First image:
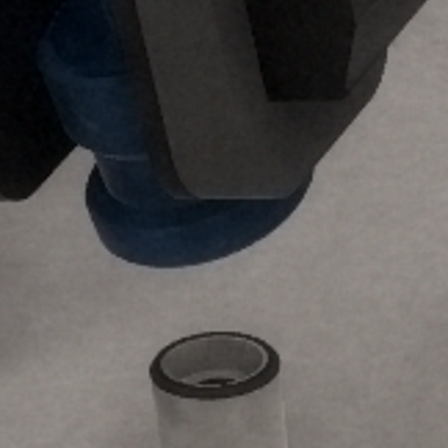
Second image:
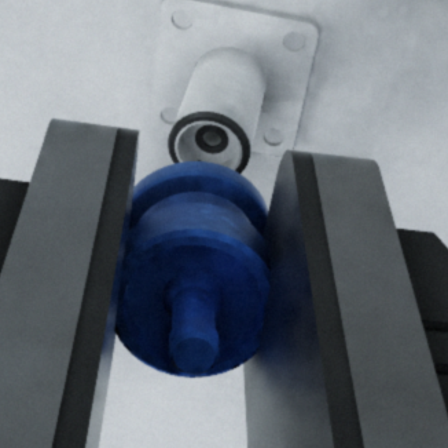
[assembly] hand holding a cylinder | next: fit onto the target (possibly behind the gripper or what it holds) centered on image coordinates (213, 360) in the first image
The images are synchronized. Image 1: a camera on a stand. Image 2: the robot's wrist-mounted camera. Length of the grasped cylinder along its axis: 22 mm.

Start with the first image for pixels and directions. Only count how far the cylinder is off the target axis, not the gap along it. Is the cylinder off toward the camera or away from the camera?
away from the camera
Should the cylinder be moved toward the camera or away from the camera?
toward the camera
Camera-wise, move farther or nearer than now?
Nearer
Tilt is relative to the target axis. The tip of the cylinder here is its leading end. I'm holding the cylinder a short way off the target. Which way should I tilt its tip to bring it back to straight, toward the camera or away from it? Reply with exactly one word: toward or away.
toward
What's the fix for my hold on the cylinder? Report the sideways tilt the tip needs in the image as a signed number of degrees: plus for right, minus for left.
-13°
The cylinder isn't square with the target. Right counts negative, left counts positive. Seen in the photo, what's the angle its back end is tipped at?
13°
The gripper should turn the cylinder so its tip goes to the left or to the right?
So the tip goes to the left.
